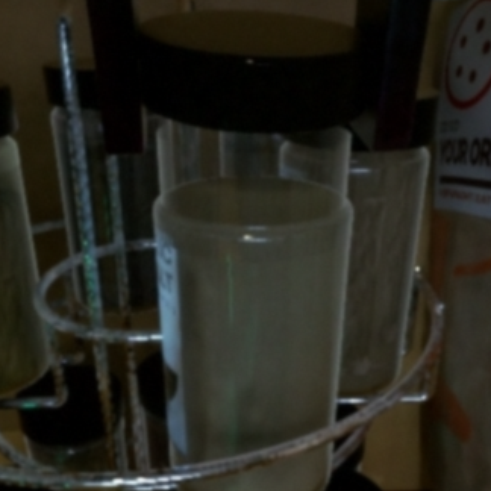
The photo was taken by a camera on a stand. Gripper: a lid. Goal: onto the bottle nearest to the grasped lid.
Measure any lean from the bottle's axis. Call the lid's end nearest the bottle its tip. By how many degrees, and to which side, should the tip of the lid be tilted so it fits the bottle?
2° to the right
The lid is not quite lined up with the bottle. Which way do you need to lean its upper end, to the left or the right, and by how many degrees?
To the left, 2°
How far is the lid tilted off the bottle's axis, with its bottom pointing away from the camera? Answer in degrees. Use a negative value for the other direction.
7
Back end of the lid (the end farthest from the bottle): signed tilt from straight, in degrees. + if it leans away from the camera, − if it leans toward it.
-7°
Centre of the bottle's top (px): [253, 197]
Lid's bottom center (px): [252, 97]
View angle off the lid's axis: 75°
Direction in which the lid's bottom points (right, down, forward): [-0.05, 0.81, 0.58]
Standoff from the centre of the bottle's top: 20.5 mm
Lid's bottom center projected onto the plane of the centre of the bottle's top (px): [252, 197]
